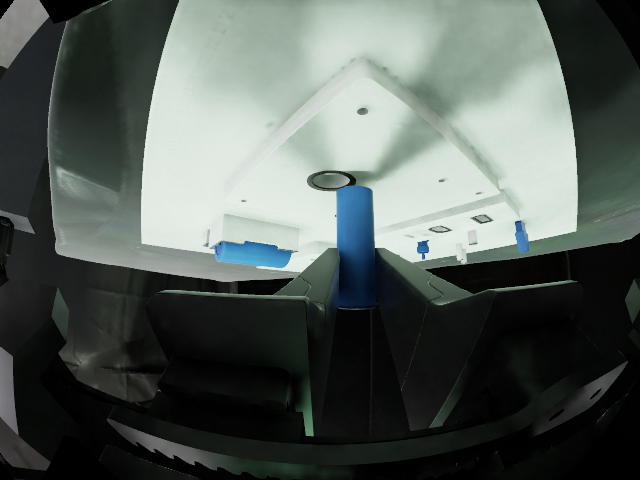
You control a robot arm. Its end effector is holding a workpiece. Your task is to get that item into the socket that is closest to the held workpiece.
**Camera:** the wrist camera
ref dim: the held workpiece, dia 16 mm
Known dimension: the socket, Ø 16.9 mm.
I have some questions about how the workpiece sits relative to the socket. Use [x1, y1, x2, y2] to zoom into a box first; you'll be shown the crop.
[240, 90, 490, 340]
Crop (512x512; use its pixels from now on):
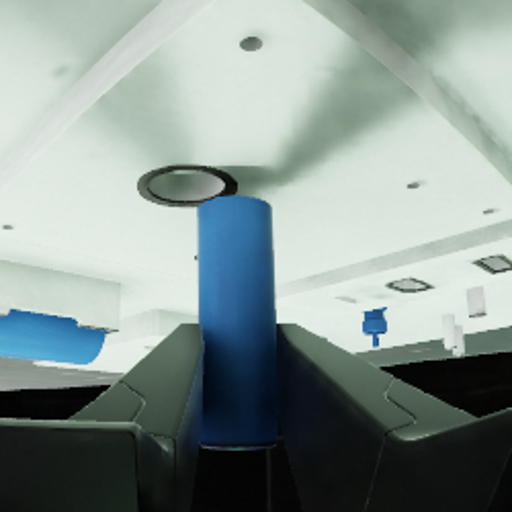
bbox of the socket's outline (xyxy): [147, 170, 225, 203]
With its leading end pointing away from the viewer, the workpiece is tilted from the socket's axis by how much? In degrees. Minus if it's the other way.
-4.8
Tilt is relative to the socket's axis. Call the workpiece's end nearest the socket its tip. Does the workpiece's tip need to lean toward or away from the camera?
It needs to lean away from the camera.
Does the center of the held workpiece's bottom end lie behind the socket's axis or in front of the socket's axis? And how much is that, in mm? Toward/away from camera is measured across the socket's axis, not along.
in front, 2.7 mm
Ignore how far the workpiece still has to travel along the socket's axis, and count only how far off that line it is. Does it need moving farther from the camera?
Yes.
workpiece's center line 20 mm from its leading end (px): [236, 300]
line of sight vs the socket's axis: 64.3°
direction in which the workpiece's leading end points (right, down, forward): [0.00, -0.99, 0.15]
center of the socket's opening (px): [186, 188]
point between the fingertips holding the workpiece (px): [228, 347]
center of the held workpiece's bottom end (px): [234, 207]
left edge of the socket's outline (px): [147, 189]
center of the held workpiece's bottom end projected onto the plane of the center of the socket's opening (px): [233, 181]
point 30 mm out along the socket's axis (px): [187, 321]
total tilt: 4.8°
